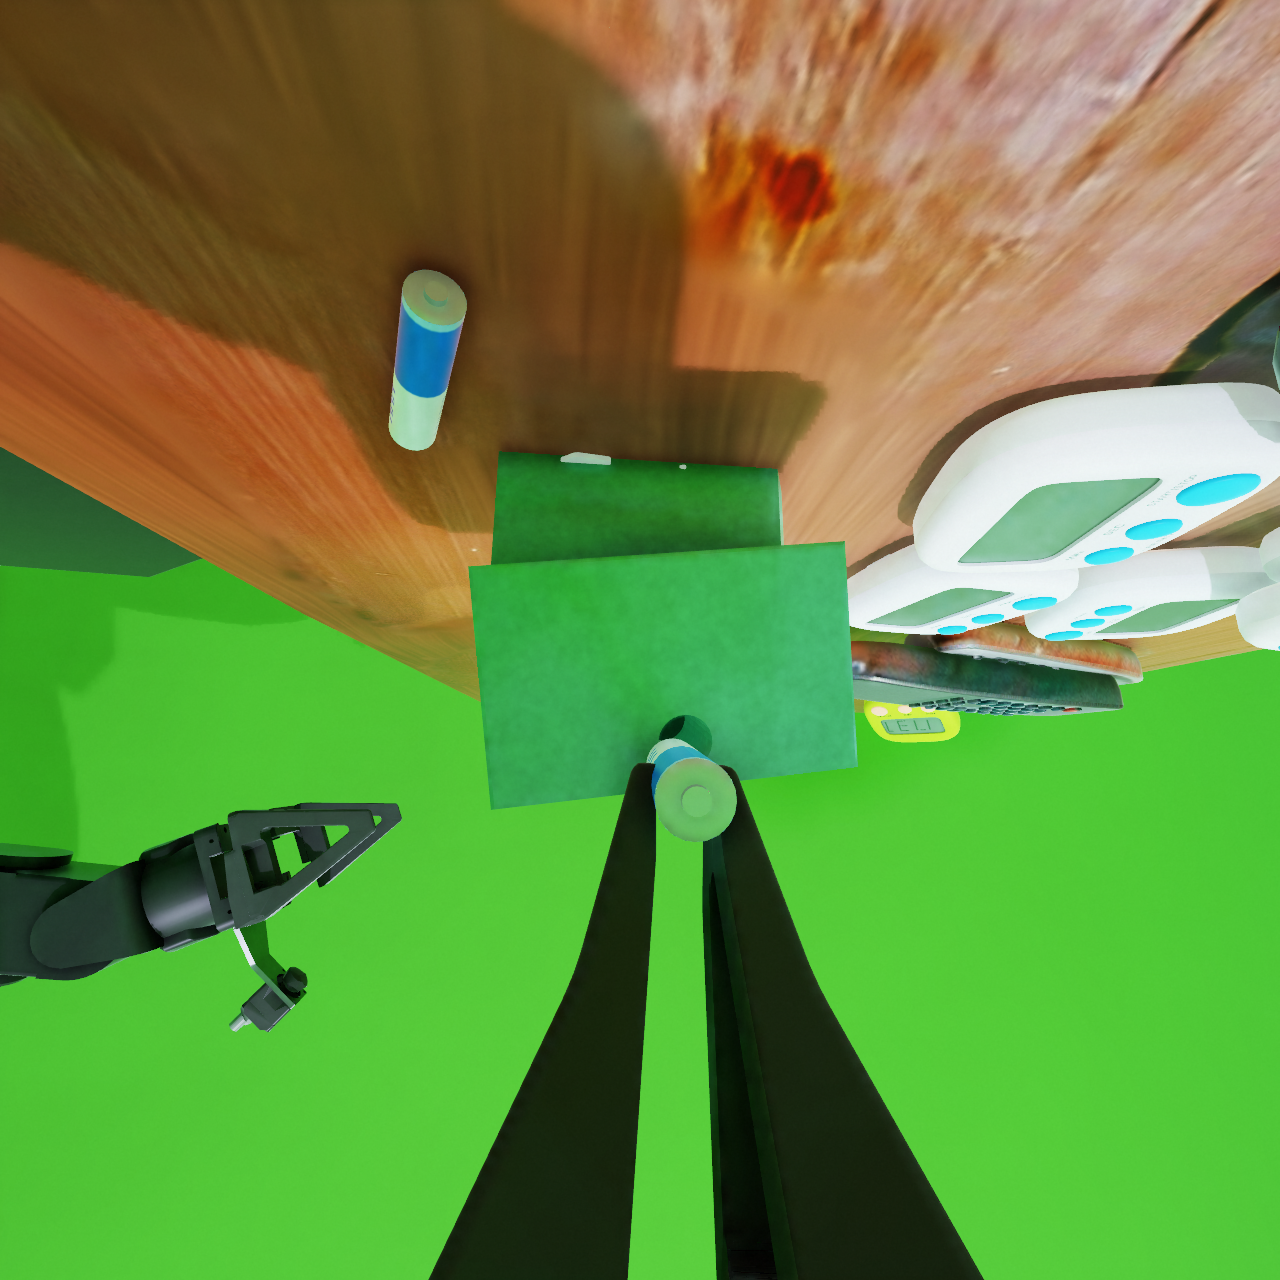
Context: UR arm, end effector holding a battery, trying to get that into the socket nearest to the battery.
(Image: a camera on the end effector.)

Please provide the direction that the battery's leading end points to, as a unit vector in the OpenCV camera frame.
[-0.01, 0.10, 0.99]

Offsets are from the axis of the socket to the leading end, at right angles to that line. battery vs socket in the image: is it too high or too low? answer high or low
low

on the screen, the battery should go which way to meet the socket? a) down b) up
b

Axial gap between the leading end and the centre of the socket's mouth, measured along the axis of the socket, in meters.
0.002 m

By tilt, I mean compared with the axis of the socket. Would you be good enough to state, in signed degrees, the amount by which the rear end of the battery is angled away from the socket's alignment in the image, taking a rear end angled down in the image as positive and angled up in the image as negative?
-9°

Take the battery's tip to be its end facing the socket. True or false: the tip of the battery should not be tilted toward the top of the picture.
False

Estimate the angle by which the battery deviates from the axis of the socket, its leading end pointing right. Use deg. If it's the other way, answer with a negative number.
7

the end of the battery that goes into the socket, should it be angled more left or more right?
left

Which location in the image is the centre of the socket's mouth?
[685, 742]

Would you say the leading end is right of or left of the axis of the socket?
Left

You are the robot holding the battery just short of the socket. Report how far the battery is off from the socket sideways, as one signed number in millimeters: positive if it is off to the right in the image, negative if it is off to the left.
-3 mm

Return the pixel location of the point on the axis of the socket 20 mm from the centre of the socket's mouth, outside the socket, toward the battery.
[709, 767]

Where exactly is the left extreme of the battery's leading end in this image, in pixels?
[646, 765]

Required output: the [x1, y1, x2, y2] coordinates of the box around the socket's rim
[658, 714, 712, 769]

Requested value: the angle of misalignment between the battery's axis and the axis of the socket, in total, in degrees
11°
